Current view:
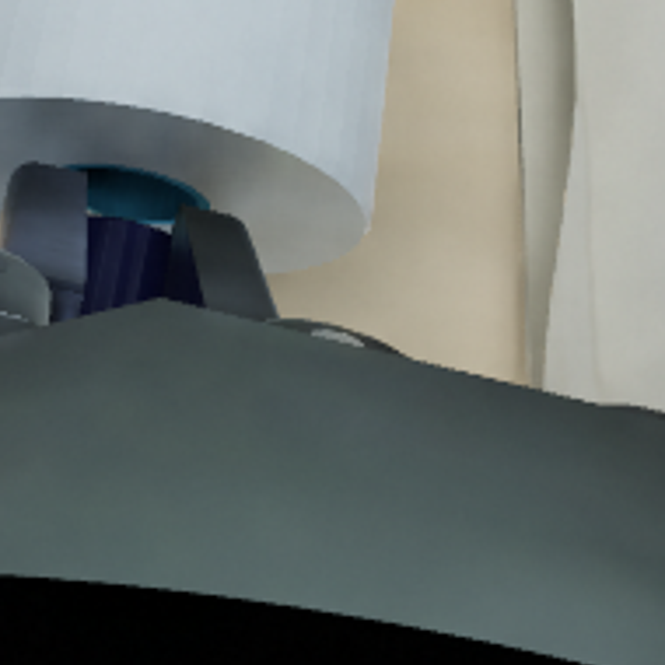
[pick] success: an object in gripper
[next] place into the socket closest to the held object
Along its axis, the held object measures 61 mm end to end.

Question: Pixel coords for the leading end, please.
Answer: (120, 236)
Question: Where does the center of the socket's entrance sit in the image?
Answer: (127, 195)
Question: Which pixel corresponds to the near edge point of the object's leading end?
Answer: (123, 217)
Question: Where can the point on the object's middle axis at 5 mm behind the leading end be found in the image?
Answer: (110, 292)
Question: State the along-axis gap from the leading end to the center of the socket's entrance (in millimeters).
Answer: 4.8 mm
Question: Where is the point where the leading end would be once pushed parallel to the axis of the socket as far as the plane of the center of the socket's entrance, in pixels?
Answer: (129, 184)
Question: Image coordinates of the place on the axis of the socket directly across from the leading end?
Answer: (118, 246)
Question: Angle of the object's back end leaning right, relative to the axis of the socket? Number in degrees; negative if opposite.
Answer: 0
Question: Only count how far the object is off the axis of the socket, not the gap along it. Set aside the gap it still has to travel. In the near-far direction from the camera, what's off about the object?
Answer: It's too near the camera.
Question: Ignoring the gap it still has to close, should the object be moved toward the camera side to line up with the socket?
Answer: No
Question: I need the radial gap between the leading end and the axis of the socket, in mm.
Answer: 2.9 mm
